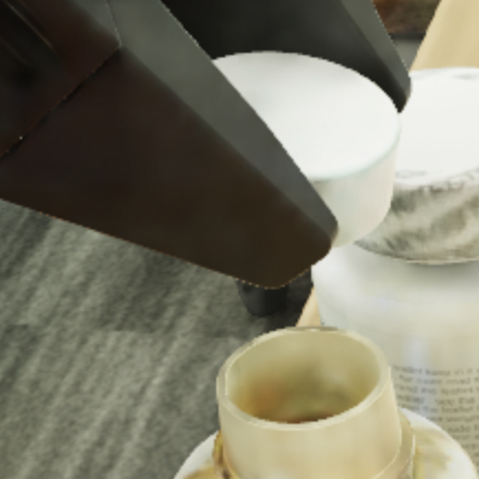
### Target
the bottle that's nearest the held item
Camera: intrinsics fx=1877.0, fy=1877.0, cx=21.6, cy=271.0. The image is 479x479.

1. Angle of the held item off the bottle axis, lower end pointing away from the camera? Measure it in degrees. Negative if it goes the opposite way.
5
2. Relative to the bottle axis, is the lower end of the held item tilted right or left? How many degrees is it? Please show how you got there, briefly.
Lower end at (273, 185)
10 mm back along its center line: (284, 114)
If it were straight, that would be at (262, 111)
The difference has a component of 20.8 px right
At about 8.83 px/mm, that's 20.8 / 8.83 = 2.4 mm
Its upper end leans asin(2.4 / 10) = 14° that way, so its lower end points left
Final answer: Left, 14°
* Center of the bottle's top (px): (301, 374)
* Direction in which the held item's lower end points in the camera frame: [-0.04, 0.79, 0.62]
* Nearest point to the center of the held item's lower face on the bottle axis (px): (274, 184)
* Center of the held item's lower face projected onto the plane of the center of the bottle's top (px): (301, 376)
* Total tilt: 15°
